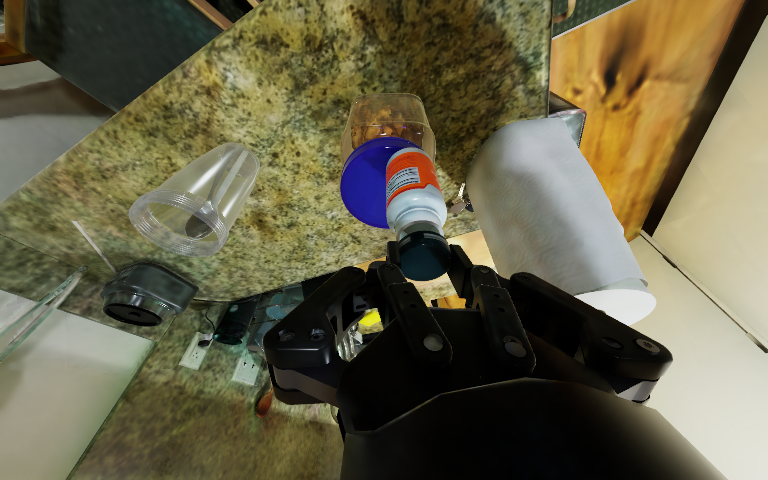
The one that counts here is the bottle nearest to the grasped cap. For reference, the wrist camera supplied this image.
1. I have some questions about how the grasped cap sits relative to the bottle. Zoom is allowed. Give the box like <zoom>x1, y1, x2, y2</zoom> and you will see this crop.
<zoom>380, 190, 480, 290</zoom>
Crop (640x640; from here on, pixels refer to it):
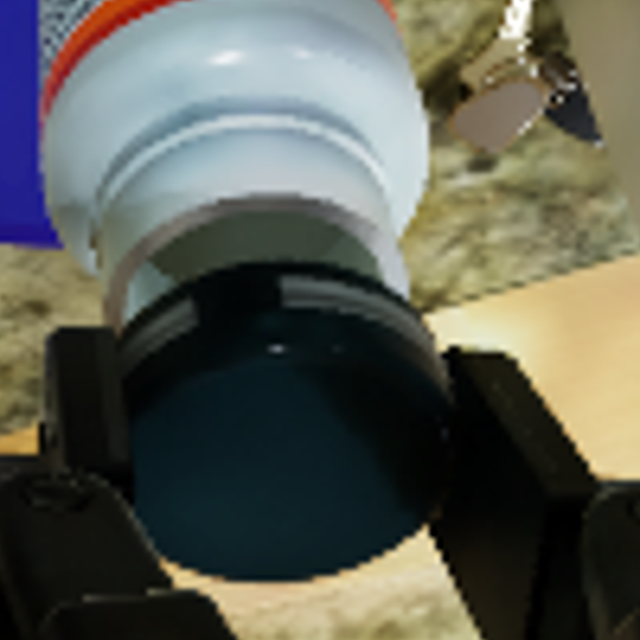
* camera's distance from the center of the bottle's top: 18.3 cm
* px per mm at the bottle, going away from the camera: 5.8
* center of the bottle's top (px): (254, 307)
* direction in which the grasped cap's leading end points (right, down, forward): [0.01, -0.66, 0.75]
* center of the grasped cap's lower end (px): (268, 387)
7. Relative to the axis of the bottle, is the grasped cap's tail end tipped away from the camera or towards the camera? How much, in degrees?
towards, 4°
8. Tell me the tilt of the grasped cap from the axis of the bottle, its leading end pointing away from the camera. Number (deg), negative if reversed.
4
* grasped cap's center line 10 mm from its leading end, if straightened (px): (278, 456)
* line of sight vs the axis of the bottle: 46°
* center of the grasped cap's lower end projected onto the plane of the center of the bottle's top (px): (256, 310)
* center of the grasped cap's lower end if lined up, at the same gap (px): (266, 384)
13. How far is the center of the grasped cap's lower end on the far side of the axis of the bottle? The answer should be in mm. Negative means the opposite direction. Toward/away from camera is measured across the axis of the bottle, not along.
0.6
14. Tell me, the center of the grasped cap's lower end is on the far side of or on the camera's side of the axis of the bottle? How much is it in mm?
far side, 0.6 mm
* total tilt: 4°
